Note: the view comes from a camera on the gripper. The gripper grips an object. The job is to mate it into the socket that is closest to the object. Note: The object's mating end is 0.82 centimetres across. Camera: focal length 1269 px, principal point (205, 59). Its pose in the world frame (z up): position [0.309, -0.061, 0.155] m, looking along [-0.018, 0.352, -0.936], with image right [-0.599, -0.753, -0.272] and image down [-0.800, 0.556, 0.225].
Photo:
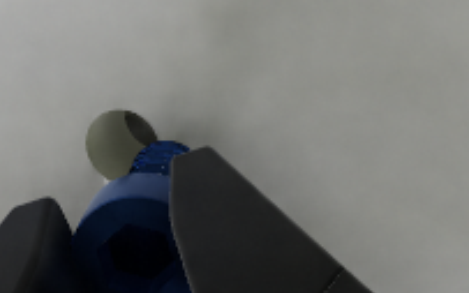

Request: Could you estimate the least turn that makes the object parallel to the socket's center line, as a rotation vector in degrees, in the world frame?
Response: [-10, 6, 0]

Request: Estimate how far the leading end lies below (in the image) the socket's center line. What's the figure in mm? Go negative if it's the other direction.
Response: 2

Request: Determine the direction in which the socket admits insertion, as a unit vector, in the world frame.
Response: [0.00, 0.00, -1.00]

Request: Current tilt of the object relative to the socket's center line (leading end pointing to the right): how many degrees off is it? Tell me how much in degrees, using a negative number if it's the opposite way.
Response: -12

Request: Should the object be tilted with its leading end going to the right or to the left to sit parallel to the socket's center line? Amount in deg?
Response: 12 degrees right

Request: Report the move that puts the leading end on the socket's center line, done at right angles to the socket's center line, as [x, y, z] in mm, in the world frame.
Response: [5.5, 3.7, 0.0]
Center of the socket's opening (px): (121, 147)
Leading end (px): (167, 173)
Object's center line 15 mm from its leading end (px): (152, 216)
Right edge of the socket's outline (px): (158, 150)
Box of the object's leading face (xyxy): [132, 139, 202, 206]
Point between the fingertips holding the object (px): (122, 223)
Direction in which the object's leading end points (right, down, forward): [0.07, -0.21, 0.97]
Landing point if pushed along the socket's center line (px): (172, 167)
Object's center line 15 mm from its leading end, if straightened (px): (124, 217)
